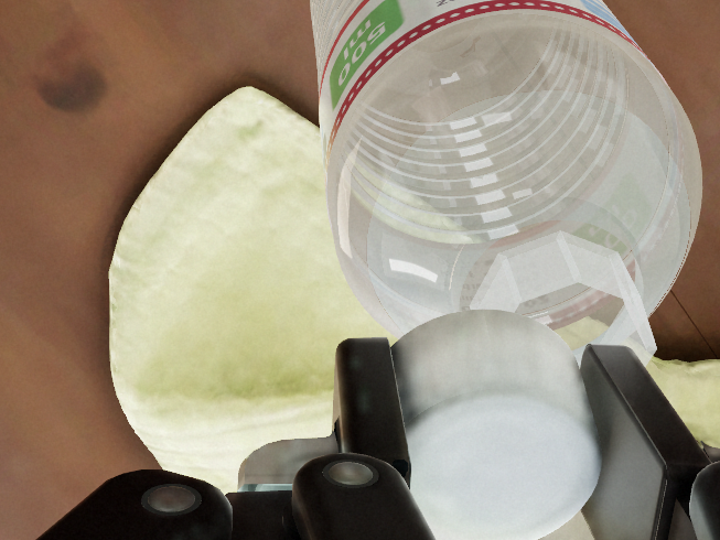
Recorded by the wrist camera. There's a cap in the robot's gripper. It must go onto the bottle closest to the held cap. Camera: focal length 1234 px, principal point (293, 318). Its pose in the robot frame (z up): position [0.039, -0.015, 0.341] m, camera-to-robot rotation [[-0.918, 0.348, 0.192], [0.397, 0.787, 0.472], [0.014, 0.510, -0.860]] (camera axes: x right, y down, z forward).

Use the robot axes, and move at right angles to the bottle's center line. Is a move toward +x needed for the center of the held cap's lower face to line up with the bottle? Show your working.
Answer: Move to the right ≈ 14.7 mm, along [-1.00, 0.06, 0.00]
Move further from the camera ≈ 0.0 mm, along [0.06, 1.00, 0.00]
x: 14.7 × -1.0 + 0.0 × 0.06 = -14.7 mm
Answer: no
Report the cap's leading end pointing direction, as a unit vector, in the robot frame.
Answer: [-0.03, -0.08, -1.00]
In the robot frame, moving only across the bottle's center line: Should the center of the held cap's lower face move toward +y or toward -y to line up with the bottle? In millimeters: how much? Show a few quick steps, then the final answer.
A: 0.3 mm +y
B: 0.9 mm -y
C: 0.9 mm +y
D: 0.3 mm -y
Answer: Move to the right ≈ 14.7 mm, along [-1.00, 0.06, 0.00]
Move further from the camera ≈ 0.0 mm, along [0.06, 1.00, 0.00]
y: 14.7 × 0.06 + 0.0 × 1.0 = 0.9 mm
Answer: C
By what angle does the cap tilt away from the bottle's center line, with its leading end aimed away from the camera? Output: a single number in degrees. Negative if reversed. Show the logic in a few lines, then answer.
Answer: If it were straight, the cap would be seen about 35° from end-on
It's seen about 40° from end-on
Its tail end leans 40 - 35 = 5° further from the camera, so its leading end points nearer to the camera
Answer: -5
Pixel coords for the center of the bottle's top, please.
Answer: (570, 349)
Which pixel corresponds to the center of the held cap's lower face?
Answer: (473, 394)
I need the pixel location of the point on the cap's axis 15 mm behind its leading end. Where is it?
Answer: (488, 467)
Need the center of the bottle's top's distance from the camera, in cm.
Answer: 17.9 cm
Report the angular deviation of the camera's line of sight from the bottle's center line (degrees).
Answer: 35°
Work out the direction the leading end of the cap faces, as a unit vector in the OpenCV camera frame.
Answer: [-0.01, -0.58, 0.81]
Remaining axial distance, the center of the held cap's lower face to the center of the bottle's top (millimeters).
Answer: 3.9 mm
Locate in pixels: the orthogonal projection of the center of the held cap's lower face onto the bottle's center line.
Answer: (576, 364)
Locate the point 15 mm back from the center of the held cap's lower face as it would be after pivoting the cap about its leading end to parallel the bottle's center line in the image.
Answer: (489, 459)
